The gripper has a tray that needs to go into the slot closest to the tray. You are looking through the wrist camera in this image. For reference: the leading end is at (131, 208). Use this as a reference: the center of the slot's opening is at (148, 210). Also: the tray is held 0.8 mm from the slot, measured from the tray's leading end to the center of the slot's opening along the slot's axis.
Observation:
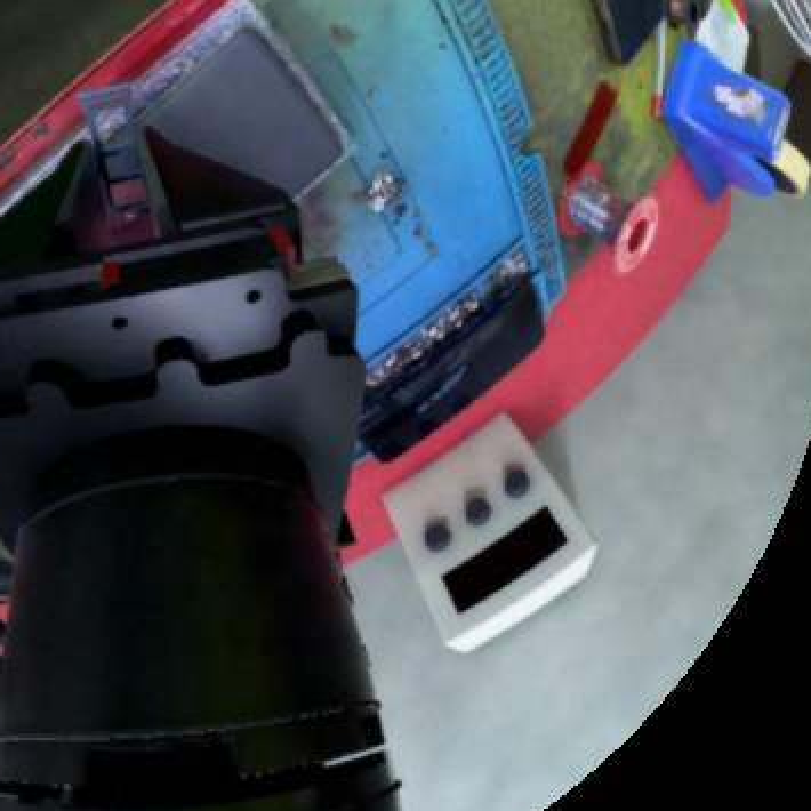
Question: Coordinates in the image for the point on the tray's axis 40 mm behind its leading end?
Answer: (104, 95)
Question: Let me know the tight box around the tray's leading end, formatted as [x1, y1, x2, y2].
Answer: [111, 203, 152, 213]
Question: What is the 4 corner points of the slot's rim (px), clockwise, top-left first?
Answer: (126, 215), (171, 201), (171, 204), (126, 218)
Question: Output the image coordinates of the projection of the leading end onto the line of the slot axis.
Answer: (148, 208)
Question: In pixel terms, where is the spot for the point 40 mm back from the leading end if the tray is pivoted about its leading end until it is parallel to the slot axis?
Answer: (92, 97)
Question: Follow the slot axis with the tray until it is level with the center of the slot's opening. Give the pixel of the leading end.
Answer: (132, 210)
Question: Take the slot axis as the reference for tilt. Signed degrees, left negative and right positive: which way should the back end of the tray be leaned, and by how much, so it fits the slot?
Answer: -5°
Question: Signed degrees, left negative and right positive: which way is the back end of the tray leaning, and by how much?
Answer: +5°
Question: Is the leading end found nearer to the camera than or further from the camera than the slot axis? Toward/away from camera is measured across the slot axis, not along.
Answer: Further
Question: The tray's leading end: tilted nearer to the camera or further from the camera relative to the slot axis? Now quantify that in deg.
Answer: Further, 3°
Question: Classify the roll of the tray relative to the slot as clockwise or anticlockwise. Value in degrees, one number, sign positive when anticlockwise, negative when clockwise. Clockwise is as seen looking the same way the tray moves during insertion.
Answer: 0
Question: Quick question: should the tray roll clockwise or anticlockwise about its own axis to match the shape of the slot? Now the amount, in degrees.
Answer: 0°
